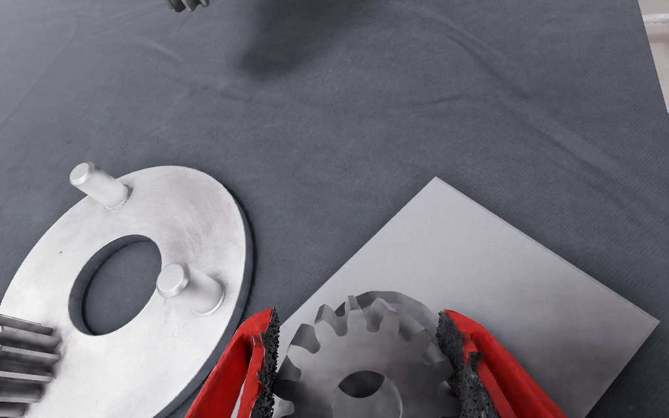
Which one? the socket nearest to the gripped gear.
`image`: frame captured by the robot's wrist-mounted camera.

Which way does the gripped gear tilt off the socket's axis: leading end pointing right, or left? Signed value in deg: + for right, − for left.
-13
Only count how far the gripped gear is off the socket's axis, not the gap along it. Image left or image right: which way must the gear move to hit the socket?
Image right
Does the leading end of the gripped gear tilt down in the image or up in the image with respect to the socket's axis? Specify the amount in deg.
Up, 23 degrees
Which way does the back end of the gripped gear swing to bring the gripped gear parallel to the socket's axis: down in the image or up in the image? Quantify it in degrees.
Up, 23 degrees
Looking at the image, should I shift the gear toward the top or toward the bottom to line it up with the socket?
Shift it toward the top of the image.
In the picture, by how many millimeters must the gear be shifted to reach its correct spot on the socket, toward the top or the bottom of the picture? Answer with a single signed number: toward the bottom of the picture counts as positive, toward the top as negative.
-3.7 mm
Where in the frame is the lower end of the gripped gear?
(359, 370)
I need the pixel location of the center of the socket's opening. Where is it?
(380, 360)
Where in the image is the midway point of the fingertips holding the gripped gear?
(360, 333)
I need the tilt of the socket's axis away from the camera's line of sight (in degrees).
11 degrees
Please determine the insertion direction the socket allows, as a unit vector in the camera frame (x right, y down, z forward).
[0.25, 0.49, 0.83]
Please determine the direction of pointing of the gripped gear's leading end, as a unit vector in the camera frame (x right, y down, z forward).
[0.01, 0.13, 0.99]
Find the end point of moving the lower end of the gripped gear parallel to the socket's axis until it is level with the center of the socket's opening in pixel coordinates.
(365, 373)
